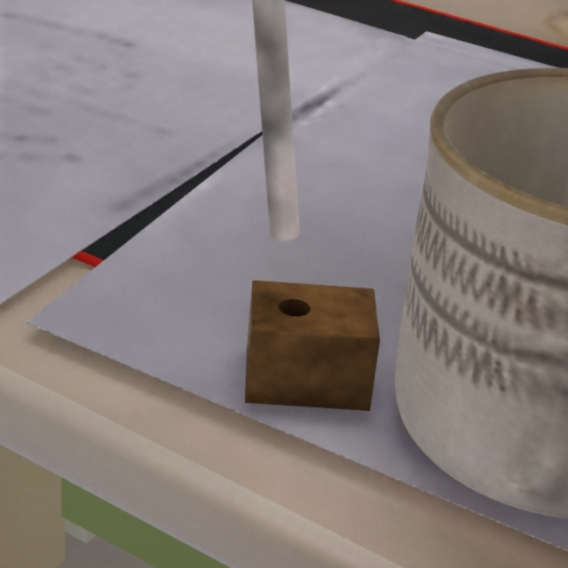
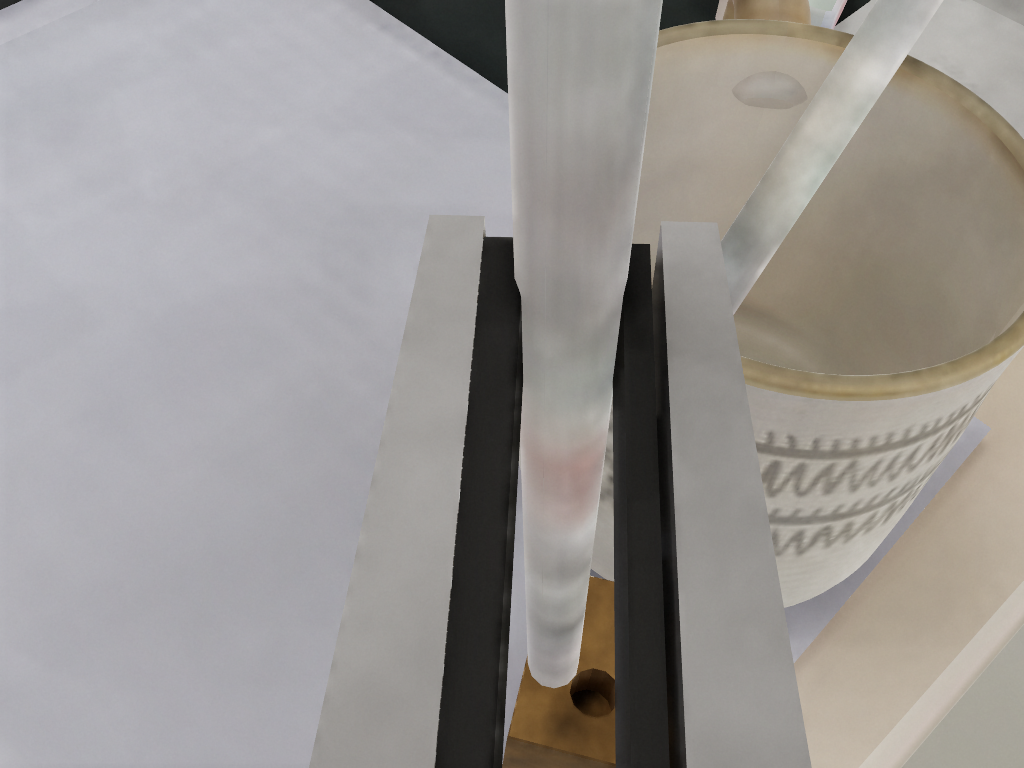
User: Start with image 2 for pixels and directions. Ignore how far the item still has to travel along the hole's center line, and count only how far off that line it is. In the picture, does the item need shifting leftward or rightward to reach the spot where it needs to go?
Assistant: It needs shifting rightward.
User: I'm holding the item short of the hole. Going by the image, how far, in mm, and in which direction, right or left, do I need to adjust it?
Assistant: 7.8 mm, right
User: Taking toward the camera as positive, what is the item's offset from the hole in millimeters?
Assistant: 4.4 mm
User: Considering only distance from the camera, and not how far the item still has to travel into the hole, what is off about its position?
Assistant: It is too close to the camera
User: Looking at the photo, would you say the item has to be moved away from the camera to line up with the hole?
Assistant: Yes
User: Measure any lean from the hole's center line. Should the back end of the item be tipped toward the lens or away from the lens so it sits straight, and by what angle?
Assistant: Away from the lens, 9°
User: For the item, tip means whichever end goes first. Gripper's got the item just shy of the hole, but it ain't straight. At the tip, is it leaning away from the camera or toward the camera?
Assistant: Away
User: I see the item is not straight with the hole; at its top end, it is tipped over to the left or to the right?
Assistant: It is tipped to the left.
